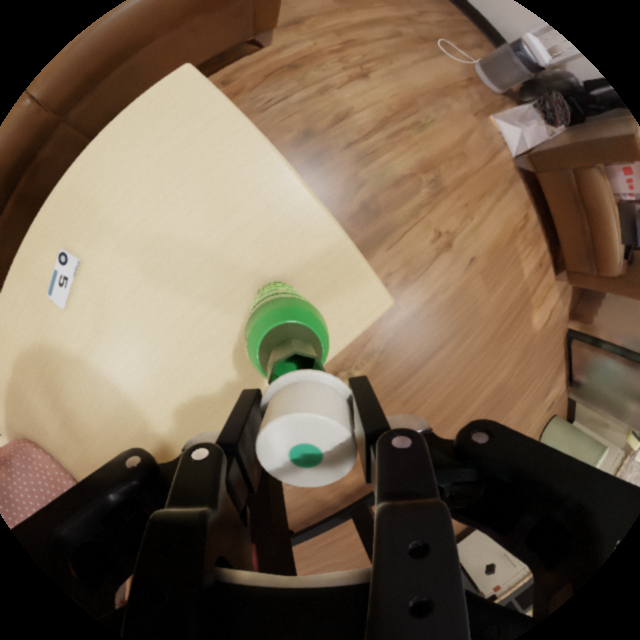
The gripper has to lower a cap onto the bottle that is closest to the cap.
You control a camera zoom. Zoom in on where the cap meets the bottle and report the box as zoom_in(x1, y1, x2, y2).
zoom_in(180, 290, 390, 500)
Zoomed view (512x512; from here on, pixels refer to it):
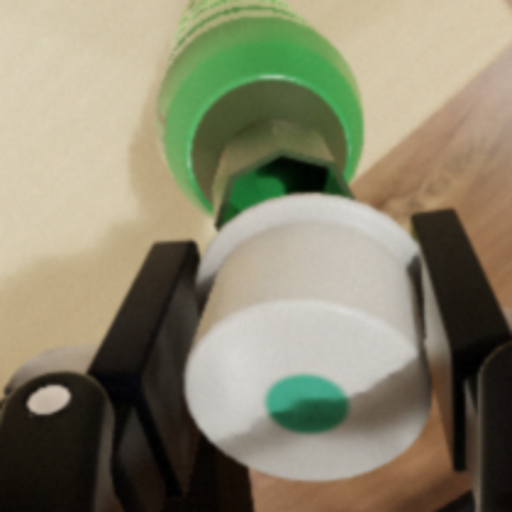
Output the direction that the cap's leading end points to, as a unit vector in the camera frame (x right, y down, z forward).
[0.01, -0.22, 0.98]
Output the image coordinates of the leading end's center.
(315, 300)
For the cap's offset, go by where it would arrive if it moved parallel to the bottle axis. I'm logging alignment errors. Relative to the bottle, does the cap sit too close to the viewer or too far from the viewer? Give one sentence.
It sits too close to the viewer.
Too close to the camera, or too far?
Too close.
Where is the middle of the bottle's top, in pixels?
(287, 217)
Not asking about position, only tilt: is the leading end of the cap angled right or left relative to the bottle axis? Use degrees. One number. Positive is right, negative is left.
12
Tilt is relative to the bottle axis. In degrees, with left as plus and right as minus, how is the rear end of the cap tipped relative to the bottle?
+12°
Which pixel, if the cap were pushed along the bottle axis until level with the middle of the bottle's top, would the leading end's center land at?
(286, 206)
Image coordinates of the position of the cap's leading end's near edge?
(284, 193)
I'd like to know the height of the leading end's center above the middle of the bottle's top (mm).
33.8 mm
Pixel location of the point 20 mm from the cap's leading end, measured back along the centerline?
(307, 387)
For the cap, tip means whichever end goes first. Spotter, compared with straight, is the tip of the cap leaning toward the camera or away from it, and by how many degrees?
Away from the camera, 4°
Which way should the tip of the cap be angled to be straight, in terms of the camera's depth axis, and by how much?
Toward the camera, 4°
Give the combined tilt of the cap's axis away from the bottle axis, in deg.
12°
